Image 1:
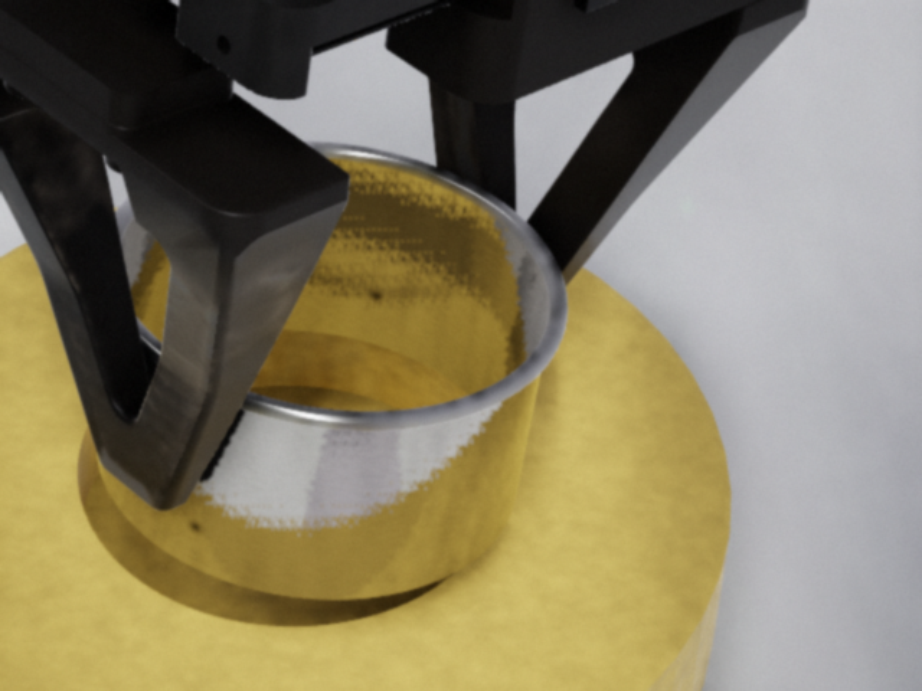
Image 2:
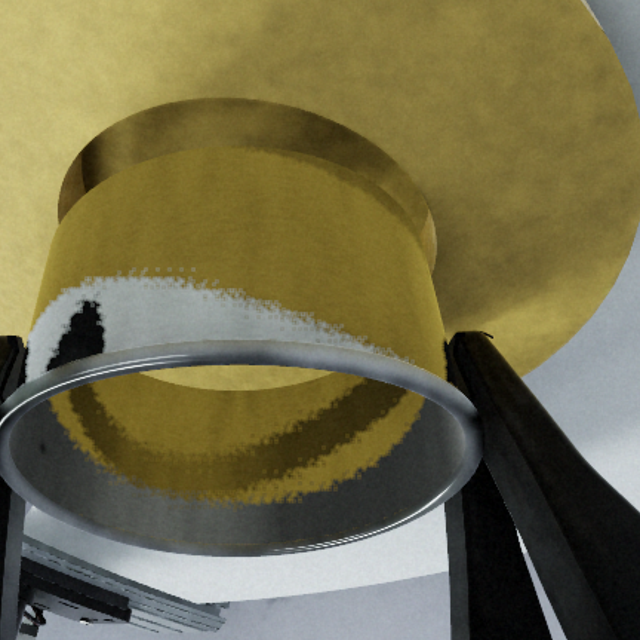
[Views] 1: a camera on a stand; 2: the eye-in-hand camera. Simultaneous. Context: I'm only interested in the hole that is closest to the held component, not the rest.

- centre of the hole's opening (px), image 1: (291, 467)
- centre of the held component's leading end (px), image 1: (308, 457)
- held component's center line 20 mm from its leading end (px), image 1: (323, 355)
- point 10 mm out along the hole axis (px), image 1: (292, 422)
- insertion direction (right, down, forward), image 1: [-0.05, 0.73, 0.68]
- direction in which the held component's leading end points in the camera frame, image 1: [-0.14, 0.79, 0.60]
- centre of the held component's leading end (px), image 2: (236, 294)
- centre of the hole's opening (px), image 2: (242, 256)
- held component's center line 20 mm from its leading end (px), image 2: (236, 394)
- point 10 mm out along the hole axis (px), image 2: (234, 301)
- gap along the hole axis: 0.54 cm
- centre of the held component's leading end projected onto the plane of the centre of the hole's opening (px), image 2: (240, 271)
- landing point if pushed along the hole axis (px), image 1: (307, 481)

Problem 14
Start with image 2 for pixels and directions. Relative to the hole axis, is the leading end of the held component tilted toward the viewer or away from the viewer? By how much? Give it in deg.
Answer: away, 1 degree

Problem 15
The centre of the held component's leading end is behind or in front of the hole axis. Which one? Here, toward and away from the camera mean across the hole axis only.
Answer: behind

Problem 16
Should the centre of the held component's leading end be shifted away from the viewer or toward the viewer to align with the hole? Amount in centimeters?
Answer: toward, 0.40 cm

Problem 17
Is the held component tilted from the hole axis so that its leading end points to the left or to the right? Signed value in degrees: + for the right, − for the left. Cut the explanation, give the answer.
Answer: -8

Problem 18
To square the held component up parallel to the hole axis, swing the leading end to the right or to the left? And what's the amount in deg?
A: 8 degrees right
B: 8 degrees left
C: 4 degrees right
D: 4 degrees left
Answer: A

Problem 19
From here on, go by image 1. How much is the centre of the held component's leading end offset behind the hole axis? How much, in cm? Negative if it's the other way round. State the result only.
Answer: -0.30
